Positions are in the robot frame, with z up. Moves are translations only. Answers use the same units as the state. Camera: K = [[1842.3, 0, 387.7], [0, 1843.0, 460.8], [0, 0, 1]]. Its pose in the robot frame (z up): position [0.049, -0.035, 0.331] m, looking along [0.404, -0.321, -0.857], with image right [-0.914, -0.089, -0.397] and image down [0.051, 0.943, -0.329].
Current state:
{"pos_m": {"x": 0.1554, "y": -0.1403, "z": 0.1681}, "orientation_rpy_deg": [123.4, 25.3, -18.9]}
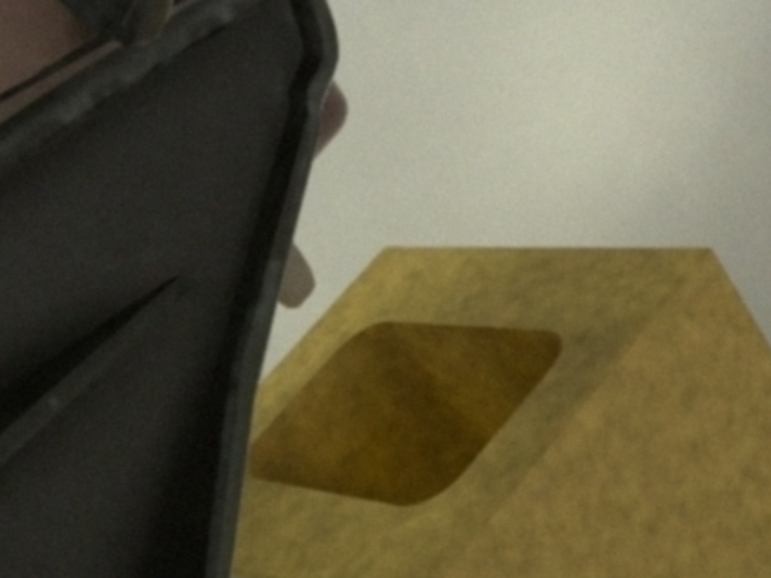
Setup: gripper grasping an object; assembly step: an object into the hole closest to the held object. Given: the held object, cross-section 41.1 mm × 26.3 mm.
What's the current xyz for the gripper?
{"x": 0.1554, "y": -0.1403, "z": 0.1681}
